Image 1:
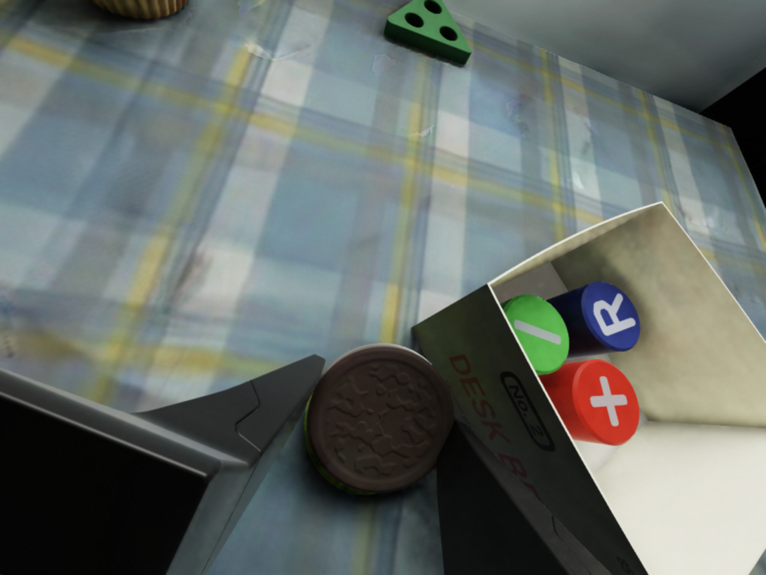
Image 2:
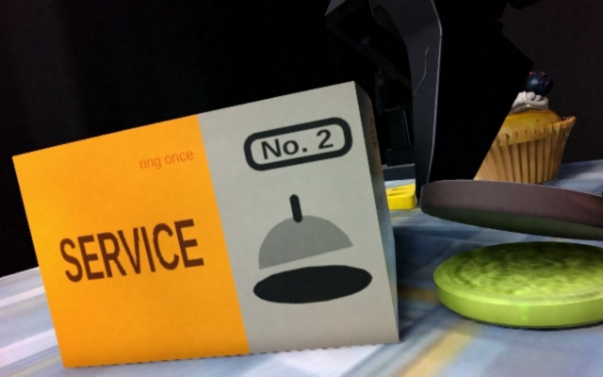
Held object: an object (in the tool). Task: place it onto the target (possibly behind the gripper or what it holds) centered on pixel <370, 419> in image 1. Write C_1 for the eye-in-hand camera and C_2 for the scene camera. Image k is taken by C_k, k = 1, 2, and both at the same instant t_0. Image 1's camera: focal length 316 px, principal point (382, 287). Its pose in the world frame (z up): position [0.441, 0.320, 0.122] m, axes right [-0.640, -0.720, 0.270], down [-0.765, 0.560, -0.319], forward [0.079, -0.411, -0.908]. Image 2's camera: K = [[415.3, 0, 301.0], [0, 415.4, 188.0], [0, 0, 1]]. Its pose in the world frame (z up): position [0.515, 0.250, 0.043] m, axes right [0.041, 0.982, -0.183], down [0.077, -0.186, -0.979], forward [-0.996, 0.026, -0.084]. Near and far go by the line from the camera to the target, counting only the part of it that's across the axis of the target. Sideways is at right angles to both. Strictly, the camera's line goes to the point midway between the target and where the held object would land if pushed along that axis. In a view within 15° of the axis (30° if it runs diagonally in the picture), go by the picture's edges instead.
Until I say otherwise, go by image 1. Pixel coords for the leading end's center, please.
(380, 412)

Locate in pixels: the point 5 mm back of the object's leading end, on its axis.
(382, 419)

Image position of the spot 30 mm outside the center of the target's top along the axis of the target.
(397, 426)

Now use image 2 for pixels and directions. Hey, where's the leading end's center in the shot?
(513, 224)

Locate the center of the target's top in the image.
(524, 265)

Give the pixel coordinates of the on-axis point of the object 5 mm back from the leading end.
(515, 204)

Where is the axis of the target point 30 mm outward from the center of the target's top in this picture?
(507, 145)

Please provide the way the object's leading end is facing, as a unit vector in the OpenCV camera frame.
[-0.18, 0.98, -0.10]

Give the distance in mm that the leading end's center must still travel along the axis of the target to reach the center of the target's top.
11.1 mm

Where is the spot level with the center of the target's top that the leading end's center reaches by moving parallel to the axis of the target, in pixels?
(519, 269)

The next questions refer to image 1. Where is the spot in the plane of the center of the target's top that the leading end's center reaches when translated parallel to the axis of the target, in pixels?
(372, 410)

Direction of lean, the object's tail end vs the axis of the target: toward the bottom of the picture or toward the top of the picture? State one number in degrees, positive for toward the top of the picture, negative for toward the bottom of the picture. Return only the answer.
-21.7

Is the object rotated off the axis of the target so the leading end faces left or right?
Right

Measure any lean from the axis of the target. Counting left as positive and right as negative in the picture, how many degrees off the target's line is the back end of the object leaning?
9.0°

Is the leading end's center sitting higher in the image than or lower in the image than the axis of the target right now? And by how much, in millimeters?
Higher, 2.9 mm

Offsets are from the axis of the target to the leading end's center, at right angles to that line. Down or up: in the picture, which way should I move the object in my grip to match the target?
down
